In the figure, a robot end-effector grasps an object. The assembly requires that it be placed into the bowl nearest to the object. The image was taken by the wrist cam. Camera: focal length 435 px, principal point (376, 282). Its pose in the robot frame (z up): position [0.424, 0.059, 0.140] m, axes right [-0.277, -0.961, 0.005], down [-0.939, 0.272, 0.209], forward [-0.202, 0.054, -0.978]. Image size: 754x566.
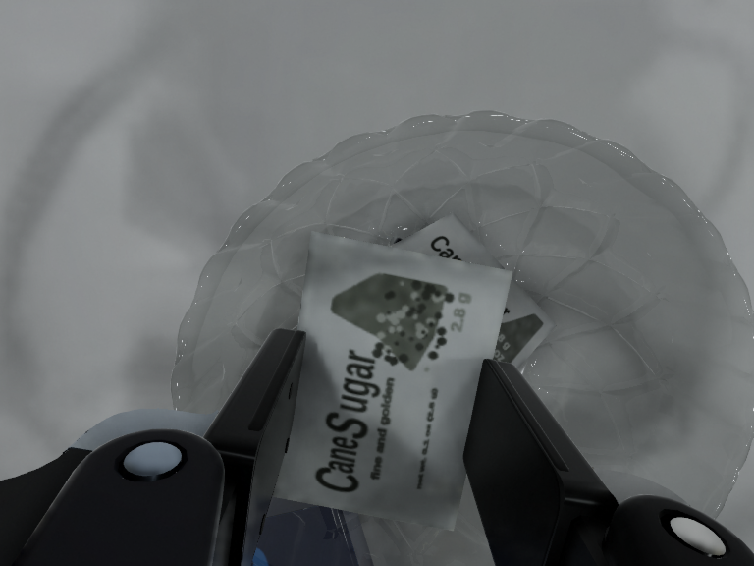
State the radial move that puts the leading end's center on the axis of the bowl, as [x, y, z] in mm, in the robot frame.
[-13.7, -13.1, 0.0]

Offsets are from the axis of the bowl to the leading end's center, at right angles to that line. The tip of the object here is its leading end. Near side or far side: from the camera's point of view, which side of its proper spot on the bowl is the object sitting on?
Near side

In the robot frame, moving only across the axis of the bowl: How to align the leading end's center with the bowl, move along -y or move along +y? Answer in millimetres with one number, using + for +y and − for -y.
-13.1

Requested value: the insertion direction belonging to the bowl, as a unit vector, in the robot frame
[0.00, 0.00, -1.00]

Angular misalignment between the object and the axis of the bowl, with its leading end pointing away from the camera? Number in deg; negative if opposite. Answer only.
0
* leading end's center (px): (387, 391)
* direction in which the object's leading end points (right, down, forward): [0.00, -0.21, 0.98]
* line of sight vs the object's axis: 26 deg
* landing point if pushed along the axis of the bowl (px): (387, 380)
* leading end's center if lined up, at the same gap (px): (470, 435)
